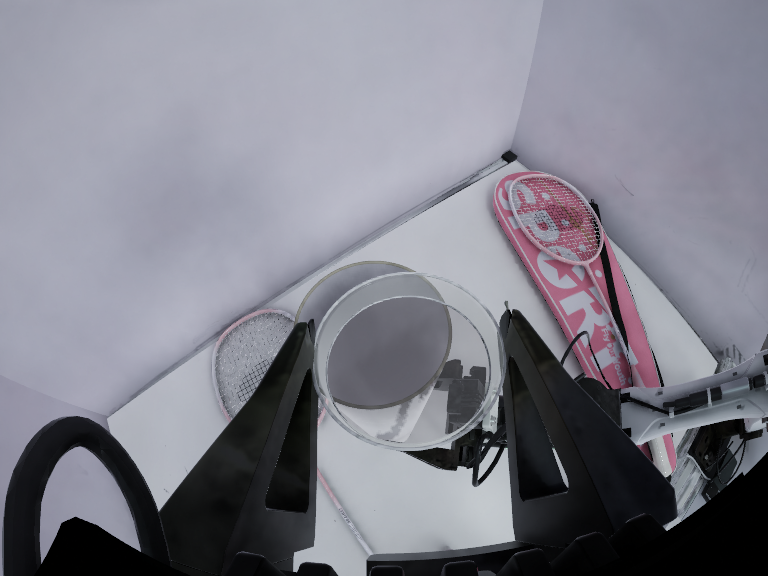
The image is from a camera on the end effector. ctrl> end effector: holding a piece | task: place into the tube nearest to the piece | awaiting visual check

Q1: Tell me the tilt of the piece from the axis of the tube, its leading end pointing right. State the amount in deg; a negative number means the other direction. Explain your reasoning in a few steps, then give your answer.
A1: Leading end at [408, 365]
10 mm back along its center line: [408, 354]
If it were straight, that would be at [409, 357]
The difference has a component of 0.2 px left
At about 2.95 px/mm, that's 0.2 / 2.95 = 0.1 mm
Its top leans asin(0.1 / 10) = 1° that way, so its leading end points right
Answer: 1

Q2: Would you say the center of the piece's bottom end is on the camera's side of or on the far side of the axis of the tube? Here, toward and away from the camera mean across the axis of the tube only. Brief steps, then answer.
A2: Leading end at [408, 365], tube at [370, 328]
Gap along the axis ≈ 4.7 mm
Pushed straight in, it lands at [408, 368]
Its miss has a component of 44.1 px towards the camera
Scale that way ≈ 2.43 px/mm
Offset = 44.1 / 2.43 = 18.1 mm
Answer: camera's side

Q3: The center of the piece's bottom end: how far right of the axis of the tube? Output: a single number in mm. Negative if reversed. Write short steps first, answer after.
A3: Leading end at [408, 365], tube at [370, 328]
Gap along the axis ≈ 4.7 mm
Pushed straight in, it lands at [408, 368]
Its miss has a component of 33.2 px right
Scale that way ≈ 2.58 px/mm
Offset = 33.2 / 2.58 = 12.9 mm
Answer: 12.9

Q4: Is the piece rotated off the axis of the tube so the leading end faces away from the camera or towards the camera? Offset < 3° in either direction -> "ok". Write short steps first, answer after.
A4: If it were straight, the piece would be seen about 16° from end-on
It's seen about 22° from end-on
Its top leans 22 - 16 = 6° away from the camera, so its leading end points towards the camera
Answer: towards

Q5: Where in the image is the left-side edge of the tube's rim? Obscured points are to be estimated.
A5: [295, 334]

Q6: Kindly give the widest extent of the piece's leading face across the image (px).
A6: 165

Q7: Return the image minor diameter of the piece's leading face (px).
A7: 152

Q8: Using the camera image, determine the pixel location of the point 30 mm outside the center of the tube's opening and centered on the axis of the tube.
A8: [363, 292]

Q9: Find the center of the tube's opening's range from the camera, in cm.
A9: 13.3 cm

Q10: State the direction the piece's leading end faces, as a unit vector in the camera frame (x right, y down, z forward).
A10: [0.06, 0.58, 0.81]
